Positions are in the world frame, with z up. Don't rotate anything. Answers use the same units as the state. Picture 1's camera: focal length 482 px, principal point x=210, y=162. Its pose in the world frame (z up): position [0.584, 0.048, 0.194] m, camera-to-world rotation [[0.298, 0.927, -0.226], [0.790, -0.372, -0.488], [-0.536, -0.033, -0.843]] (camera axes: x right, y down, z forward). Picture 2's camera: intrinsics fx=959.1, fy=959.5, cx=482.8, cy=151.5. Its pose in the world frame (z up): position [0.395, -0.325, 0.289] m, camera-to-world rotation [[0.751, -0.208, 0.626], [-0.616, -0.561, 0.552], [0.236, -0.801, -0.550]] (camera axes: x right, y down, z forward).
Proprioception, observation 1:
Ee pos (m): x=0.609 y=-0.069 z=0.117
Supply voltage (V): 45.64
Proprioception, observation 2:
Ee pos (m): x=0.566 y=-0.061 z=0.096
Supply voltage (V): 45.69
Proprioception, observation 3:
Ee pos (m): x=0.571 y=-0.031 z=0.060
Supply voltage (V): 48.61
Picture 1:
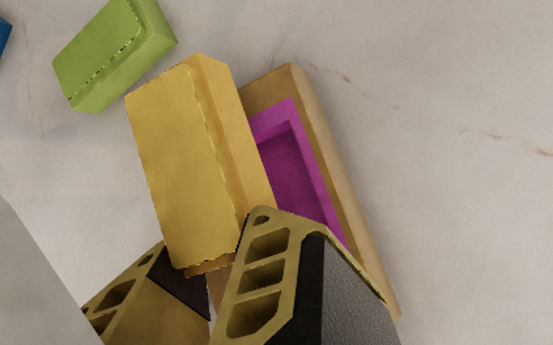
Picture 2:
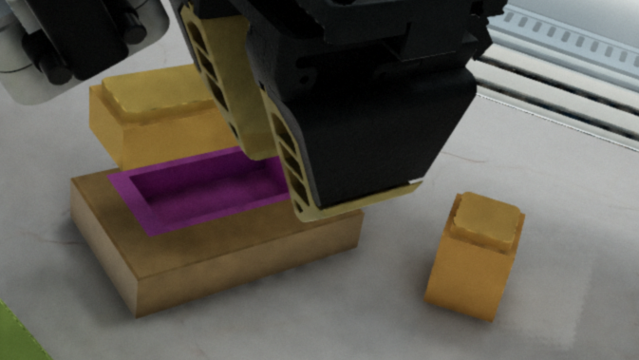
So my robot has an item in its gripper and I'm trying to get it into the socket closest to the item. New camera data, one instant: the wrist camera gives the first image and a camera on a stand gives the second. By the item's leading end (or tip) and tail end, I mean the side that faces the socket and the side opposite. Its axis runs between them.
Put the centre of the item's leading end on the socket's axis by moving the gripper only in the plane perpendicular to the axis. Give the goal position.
x=0.590 y=-0.030 z=0.060

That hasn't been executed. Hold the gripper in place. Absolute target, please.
x=0.571 y=-0.031 z=0.060
